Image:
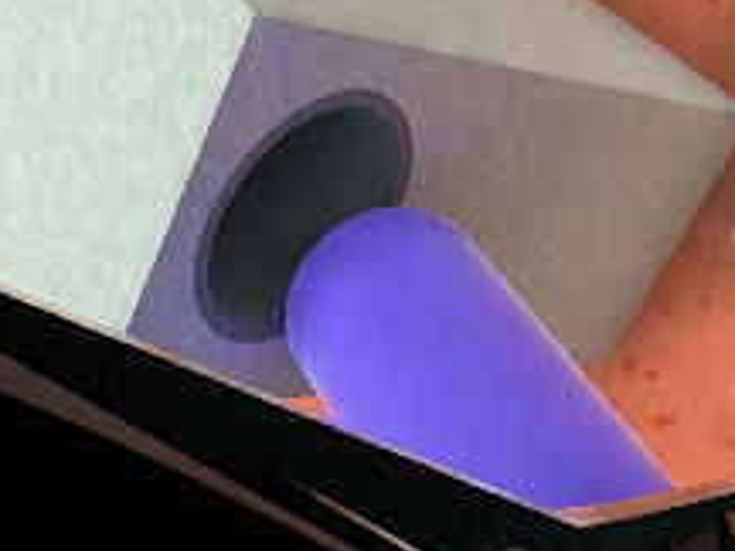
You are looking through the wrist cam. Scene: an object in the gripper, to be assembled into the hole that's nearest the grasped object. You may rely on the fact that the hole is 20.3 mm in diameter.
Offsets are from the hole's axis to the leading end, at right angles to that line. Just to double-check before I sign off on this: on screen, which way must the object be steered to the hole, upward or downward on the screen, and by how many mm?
Upward, 0.9 mm
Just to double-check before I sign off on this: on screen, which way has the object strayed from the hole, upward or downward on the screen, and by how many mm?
Downward, 0.9 mm
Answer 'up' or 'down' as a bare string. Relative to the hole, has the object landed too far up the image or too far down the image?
down
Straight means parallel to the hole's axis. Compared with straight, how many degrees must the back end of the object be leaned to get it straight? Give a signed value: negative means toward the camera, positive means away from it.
+25°
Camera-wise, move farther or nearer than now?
Nearer
